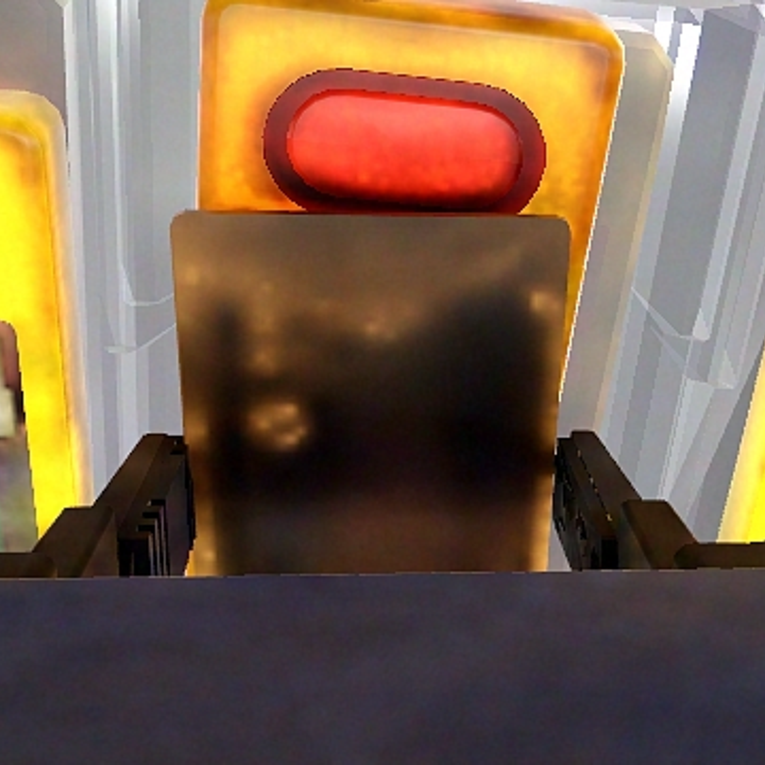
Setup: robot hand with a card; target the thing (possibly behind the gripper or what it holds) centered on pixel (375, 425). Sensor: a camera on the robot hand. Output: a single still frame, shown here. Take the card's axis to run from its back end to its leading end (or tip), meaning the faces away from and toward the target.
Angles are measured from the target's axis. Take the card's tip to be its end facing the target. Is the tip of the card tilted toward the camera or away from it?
away
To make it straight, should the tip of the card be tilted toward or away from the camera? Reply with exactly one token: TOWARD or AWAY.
TOWARD
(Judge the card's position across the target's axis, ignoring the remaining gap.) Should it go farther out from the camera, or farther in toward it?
Farther in toward the camera, 5.2 mm.
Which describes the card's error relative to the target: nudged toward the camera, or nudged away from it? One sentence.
It's nudged away from the camera.
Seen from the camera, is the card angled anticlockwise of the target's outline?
Yes
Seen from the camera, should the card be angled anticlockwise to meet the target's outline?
No
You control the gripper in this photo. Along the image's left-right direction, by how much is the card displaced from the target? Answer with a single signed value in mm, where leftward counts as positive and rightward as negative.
+0.6 mm
